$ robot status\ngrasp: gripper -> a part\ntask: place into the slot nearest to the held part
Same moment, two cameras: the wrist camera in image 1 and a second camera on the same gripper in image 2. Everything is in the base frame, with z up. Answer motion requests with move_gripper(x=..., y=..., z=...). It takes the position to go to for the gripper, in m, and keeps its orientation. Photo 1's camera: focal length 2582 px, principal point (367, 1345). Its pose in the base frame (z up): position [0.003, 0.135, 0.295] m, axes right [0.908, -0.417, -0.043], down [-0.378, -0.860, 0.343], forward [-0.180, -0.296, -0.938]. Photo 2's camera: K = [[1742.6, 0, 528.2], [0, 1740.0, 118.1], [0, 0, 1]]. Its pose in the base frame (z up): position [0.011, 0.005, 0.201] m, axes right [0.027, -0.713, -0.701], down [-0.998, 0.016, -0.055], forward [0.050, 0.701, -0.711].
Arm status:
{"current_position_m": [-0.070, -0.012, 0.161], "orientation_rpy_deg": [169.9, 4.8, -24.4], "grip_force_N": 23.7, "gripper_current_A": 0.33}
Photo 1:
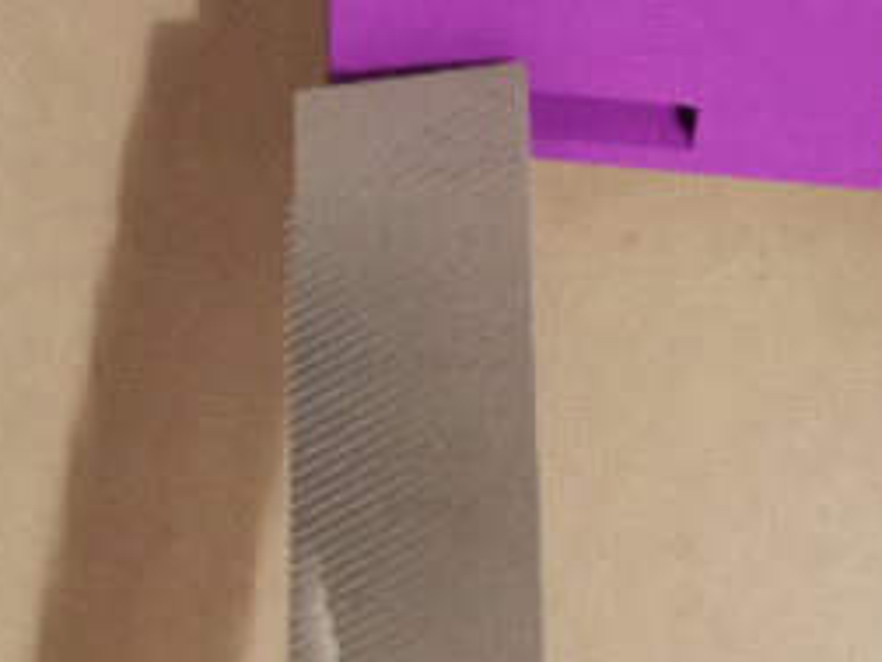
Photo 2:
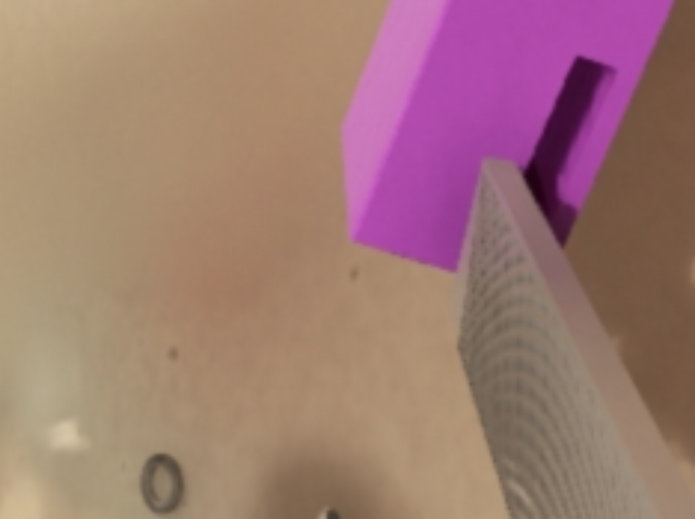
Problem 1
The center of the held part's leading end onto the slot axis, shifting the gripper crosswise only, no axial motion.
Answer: move_gripper(x=-0.060, y=-0.022, z=0.156)
